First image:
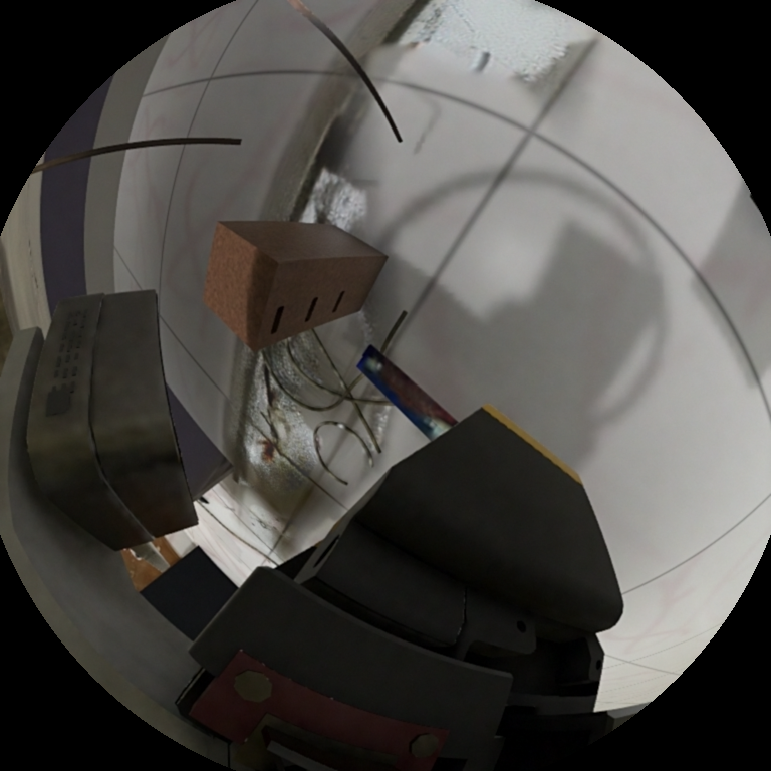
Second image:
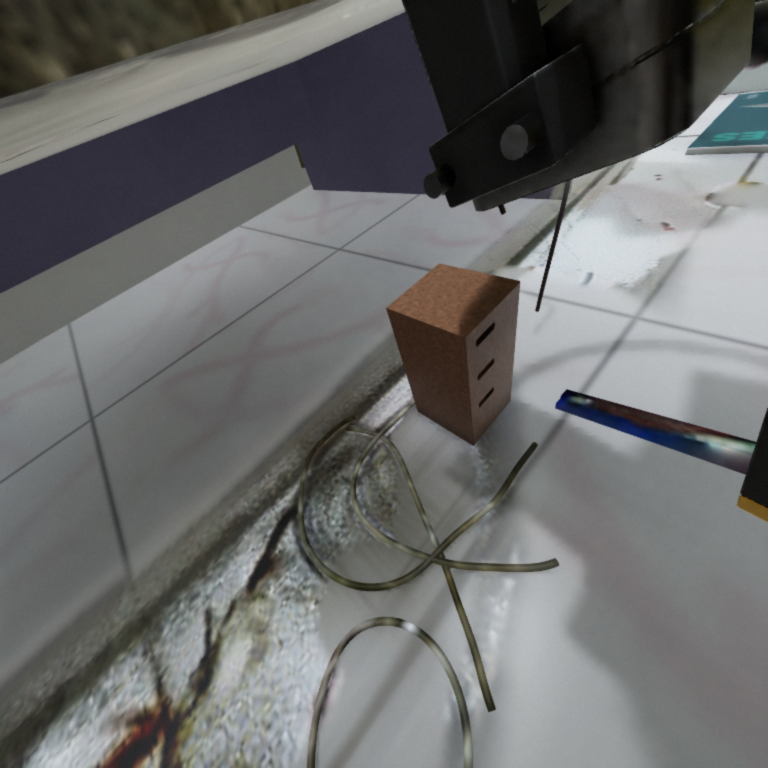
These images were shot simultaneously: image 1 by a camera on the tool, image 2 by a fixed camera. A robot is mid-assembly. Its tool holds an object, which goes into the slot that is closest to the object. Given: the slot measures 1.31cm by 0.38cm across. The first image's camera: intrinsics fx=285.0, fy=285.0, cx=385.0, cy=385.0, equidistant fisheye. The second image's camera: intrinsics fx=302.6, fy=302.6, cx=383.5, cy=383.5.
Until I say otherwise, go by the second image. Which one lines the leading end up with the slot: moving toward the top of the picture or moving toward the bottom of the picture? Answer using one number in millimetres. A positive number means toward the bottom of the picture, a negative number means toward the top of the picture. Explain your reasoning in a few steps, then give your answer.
Leading end at [560, 398], slot at [486, 369]
Gap along the axis ≈ 32.1 mm
Pushed straight in, it lands at [485, 366]
Its miss has a component of 2.3 px toward the top of the picture
Scale that way ≈ 2.28 px/mm
Offset = 2.3 / 2.28 = 1.0 mm
So: 1.0
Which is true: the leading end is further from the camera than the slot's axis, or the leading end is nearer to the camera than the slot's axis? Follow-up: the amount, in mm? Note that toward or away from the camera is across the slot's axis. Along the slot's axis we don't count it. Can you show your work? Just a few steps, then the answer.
The second image: leading end at [560, 398], slot at [486, 369]
The first image: leading end at [363, 355], slot at [311, 309]
Let g be the gap along the axis, d the offset away from the second image's camera, and s the offset downward in the second image
s ≈ -1.0 mm
In the second image it looks 29.0 mm out along the axis: 0.93 g + 0.37 d = 29.0
In the first image it looks 1.6 mm across the axis (down is positive): -0.94 d + 0.34 s = 1.6
Solving: g = 32.0 mm, d = -2.1 mm
So: Nearer, 2.1 mm
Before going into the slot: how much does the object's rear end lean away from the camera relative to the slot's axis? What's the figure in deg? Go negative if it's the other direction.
-7
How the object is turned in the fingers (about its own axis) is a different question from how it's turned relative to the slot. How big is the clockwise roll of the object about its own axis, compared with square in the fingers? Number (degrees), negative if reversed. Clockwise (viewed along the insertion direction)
15
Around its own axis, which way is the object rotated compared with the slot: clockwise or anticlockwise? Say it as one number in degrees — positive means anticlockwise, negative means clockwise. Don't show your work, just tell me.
-15
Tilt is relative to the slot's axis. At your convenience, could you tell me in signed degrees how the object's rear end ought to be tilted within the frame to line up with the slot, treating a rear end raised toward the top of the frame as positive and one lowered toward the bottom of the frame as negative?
-6°
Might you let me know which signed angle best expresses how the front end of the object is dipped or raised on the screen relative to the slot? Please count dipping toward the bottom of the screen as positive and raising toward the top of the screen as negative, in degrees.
+6°
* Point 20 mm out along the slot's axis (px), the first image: [344, 335]
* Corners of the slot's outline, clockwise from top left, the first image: [313, 298], [319, 296], [309, 320], [304, 322]
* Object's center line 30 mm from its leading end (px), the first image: [418, 406]
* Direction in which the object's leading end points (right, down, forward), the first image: [-0.70, -0.67, 0.26]
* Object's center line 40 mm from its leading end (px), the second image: [707, 444]
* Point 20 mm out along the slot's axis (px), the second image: [529, 388]
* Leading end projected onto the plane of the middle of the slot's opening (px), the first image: [307, 311]
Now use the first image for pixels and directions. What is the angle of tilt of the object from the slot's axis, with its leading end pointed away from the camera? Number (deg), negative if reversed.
8
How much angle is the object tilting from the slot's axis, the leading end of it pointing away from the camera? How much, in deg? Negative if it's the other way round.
8
